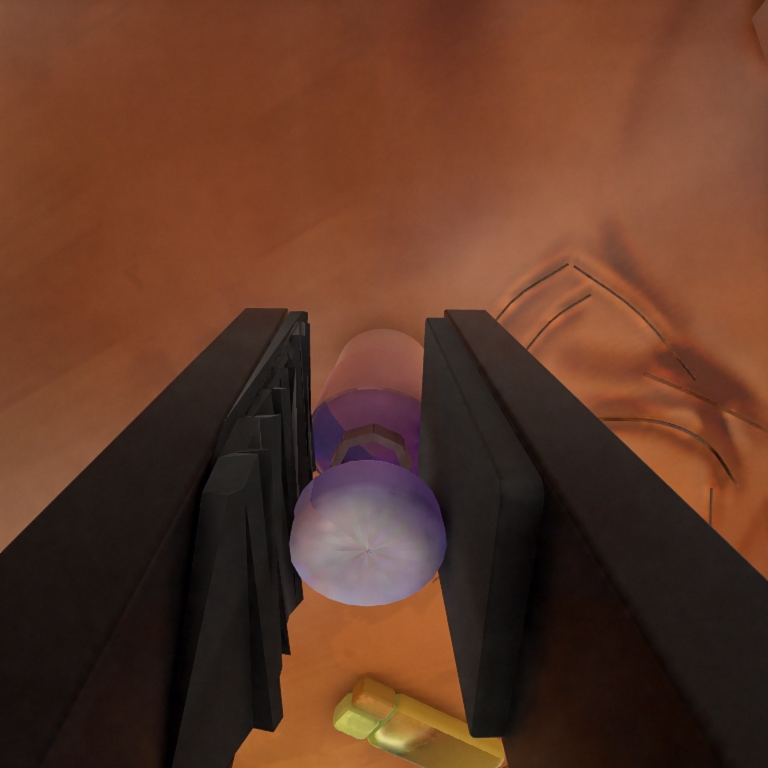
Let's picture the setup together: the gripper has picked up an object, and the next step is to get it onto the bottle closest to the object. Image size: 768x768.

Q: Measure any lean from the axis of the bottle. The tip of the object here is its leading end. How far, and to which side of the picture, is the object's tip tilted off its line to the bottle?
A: 5° to the left
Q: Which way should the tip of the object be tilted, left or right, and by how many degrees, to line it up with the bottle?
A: Right, 5 degrees
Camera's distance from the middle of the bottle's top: 8.5 cm
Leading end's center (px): [367, 515]
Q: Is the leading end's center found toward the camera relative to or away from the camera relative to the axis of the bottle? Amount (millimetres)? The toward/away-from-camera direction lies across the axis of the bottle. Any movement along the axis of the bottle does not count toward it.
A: Toward, 5.8 mm
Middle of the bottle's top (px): [371, 469]
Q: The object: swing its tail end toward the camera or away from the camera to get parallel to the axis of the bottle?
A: Away
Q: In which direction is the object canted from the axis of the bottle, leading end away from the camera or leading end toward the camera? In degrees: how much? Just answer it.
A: Away, 4°
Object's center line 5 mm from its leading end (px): [368, 538]
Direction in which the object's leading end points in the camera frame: [-0.04, -0.28, 0.96]
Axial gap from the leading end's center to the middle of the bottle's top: 21.0 mm
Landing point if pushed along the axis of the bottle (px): [377, 439]
